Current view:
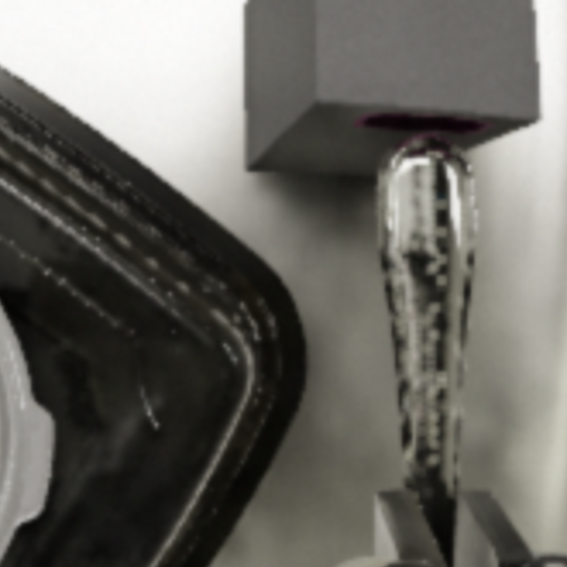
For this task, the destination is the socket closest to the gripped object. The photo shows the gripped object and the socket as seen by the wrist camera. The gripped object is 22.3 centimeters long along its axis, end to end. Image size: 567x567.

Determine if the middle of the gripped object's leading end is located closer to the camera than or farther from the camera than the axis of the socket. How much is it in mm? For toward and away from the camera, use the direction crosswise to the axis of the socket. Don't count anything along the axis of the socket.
Unclear from this view: probably between 1.0 mm farther and 14.0 mm farther. I'd look again from closer, or from another side.
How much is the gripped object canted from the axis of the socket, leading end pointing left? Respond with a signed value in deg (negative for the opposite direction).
0.7
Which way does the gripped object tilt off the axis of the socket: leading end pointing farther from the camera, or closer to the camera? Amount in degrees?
0.3° closer
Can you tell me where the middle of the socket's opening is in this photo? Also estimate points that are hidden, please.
(424, 123)
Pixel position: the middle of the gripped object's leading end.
(424, 136)
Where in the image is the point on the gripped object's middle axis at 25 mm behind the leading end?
(429, 256)
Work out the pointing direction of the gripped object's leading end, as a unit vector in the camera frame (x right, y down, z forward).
[-0.03, -0.98, -0.20]
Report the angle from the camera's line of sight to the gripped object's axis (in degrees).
78.5
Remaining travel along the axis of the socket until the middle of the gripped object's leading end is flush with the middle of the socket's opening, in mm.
1.7 mm
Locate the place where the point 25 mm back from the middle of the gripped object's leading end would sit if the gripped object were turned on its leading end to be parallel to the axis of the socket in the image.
(427, 256)
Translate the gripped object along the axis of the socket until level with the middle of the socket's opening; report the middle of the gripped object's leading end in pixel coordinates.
(424, 128)
